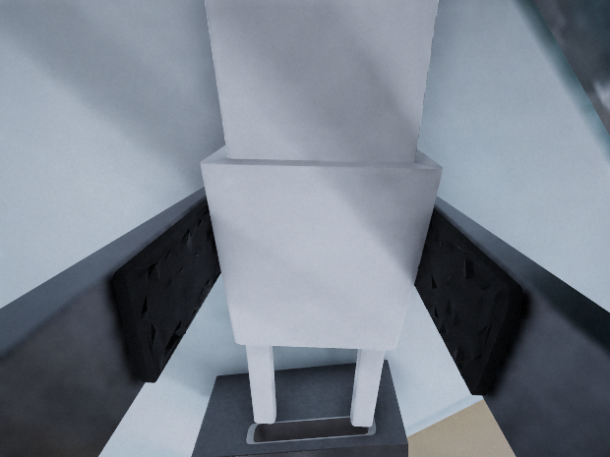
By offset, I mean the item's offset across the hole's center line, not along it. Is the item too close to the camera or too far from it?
Too close
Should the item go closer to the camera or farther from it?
Farther
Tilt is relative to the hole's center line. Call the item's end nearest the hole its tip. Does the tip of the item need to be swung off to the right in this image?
Yes.
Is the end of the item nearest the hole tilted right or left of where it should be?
left
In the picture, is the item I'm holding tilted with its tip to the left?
Yes
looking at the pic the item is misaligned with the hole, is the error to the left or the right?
to the right
